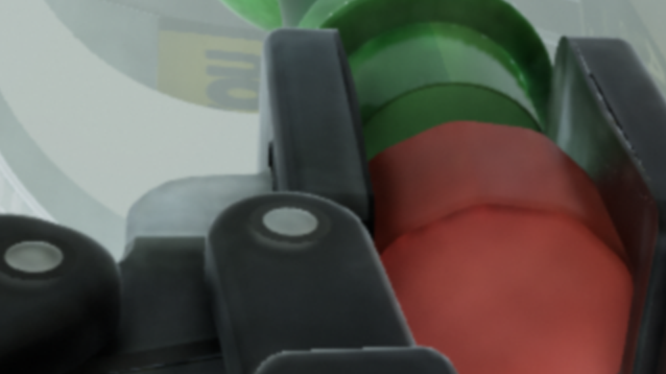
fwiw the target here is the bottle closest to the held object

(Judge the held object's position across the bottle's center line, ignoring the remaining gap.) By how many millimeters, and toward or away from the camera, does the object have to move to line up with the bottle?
2 mm away from the camera.
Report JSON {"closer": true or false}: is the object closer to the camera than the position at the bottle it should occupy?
{"closer": true}
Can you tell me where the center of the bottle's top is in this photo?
(445, 178)
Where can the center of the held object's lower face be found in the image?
(466, 238)
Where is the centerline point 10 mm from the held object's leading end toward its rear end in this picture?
(486, 300)
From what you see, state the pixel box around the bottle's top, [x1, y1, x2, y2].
[340, 83, 552, 268]
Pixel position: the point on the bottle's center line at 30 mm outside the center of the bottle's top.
(507, 363)
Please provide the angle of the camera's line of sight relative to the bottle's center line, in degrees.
31°
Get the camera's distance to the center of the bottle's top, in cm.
16.8 cm
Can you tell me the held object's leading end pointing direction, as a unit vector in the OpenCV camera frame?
[-0.01, -0.40, 0.92]
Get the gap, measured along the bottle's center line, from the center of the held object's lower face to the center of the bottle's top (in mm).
14 mm
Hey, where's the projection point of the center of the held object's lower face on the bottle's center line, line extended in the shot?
(472, 257)
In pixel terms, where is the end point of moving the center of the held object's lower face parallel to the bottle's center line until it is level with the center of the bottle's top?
(440, 160)
